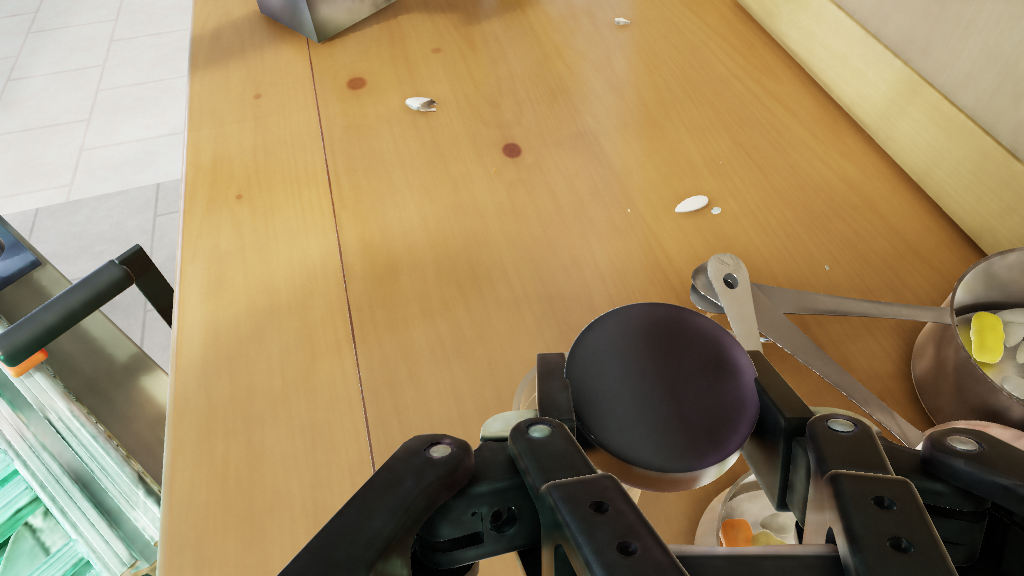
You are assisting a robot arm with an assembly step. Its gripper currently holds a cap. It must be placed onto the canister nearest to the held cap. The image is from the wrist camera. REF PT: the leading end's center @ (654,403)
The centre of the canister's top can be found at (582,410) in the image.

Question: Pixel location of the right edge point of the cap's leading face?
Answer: (748,423)
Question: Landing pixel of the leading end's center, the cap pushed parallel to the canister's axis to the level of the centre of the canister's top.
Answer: (644,437)
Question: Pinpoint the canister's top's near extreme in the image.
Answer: (568,477)
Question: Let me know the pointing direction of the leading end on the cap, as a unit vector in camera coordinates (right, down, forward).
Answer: [0.04, 0.61, 0.79]
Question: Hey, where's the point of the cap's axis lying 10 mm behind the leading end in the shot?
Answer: (660,382)
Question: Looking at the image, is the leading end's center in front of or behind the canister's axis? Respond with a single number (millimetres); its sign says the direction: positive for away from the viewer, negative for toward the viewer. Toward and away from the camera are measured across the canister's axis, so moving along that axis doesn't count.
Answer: -3.9
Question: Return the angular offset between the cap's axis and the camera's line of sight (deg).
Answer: 29°
